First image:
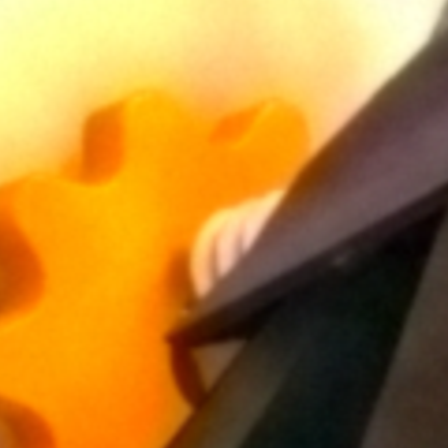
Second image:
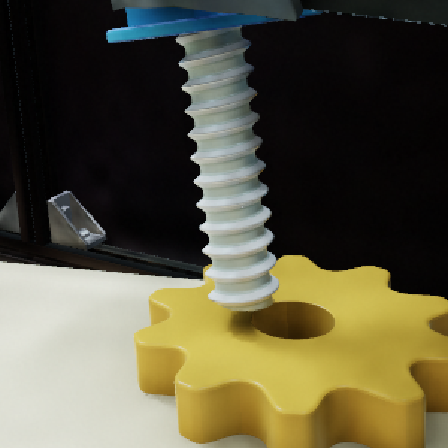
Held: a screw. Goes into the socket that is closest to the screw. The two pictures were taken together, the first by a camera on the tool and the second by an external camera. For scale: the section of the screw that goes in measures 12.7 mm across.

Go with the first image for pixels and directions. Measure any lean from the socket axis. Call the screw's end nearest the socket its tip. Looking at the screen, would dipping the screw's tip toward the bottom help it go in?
No

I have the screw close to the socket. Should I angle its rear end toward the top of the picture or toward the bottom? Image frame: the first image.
Bottom

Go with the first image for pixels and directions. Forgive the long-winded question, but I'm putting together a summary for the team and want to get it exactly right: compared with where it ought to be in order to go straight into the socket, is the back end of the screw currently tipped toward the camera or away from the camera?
Away
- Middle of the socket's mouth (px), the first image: (232, 356)
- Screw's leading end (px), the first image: (229, 267)
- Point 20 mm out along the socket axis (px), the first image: (345, 338)
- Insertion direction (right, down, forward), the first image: [-0.68, 0.19, 0.71]
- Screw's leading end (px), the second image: (241, 302)
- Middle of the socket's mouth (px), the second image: (292, 319)
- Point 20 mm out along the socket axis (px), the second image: (287, 207)
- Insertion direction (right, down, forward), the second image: [0.10, 0.97, 0.21]
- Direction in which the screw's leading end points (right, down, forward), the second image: [0.14, 0.99, 0.09]
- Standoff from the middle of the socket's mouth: 3.7 mm
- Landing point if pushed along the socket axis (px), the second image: (242, 322)
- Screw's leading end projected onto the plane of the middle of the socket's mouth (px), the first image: (210, 271)
